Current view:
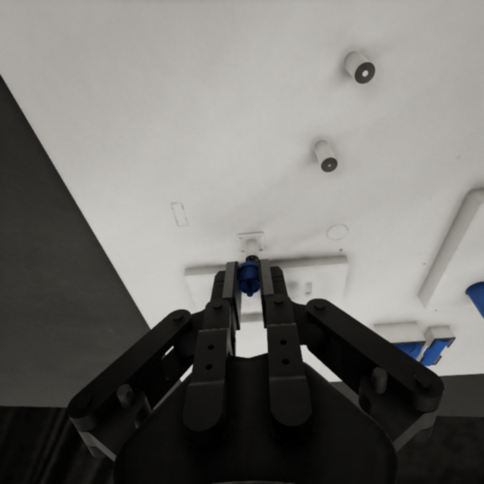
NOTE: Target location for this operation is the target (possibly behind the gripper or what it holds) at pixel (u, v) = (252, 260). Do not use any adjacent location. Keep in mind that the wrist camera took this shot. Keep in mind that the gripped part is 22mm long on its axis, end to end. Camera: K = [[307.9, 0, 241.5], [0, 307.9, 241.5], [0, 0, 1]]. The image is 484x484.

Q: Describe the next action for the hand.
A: Tilt the gripped part's back end 9° away from the camera, pivoting on its leading end. Move the gripped part 2.2 mm right and 3.0 mm towards the camera. Then slide it straight on.
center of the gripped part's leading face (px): [249, 269]
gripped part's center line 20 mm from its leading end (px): [250, 292]
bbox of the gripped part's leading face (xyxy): [237, 260, 260, 278]
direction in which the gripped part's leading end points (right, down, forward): [-0.01, -0.57, 0.82]
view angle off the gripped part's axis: 40°

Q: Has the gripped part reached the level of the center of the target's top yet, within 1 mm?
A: no
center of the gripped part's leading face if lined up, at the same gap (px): [252, 266]
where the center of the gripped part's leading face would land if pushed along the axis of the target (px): [248, 263]
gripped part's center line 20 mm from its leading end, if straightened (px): [250, 295]
